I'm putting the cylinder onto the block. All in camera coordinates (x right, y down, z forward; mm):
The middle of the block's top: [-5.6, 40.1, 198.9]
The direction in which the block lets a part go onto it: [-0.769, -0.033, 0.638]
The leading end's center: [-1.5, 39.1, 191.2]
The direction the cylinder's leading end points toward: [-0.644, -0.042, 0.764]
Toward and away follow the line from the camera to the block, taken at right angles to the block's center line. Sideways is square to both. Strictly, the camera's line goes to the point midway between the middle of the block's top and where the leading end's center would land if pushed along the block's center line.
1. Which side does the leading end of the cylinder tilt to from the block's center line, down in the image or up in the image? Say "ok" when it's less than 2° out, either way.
Up

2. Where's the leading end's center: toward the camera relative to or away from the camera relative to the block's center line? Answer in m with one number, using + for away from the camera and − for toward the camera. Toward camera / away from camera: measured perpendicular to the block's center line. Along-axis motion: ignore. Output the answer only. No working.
-0.0036

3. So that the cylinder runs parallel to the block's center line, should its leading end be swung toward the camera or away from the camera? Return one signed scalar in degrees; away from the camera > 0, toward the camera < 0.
-10
